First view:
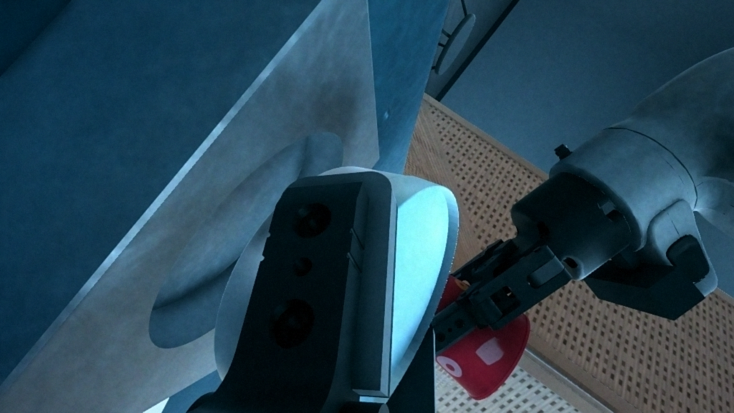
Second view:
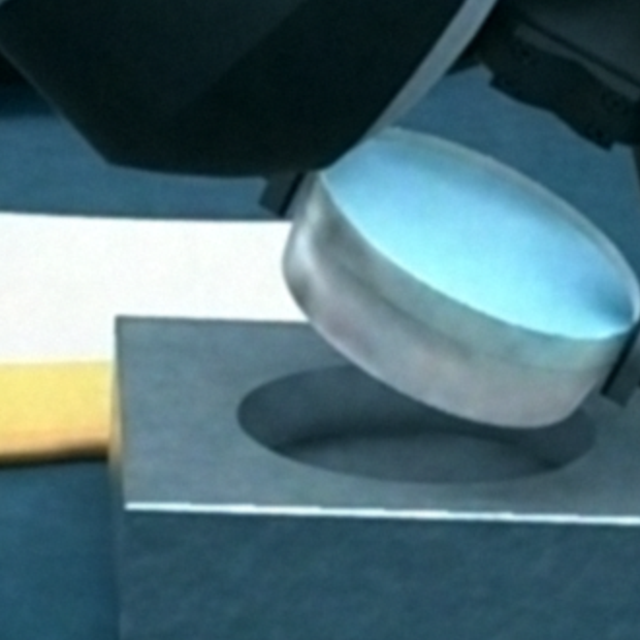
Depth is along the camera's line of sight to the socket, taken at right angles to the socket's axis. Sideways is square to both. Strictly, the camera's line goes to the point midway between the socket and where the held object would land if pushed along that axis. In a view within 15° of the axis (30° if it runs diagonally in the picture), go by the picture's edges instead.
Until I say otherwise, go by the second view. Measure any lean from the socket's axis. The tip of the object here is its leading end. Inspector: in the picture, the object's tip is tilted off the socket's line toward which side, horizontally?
Left
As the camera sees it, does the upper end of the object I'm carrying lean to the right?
Yes
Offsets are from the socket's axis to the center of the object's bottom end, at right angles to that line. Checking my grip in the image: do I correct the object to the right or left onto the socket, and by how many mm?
Left, 1.4 mm
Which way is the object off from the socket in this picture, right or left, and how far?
Right, 1.4 mm
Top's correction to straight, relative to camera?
8° away from the camera.
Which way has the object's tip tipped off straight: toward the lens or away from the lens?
Away from the lens, by 8°.
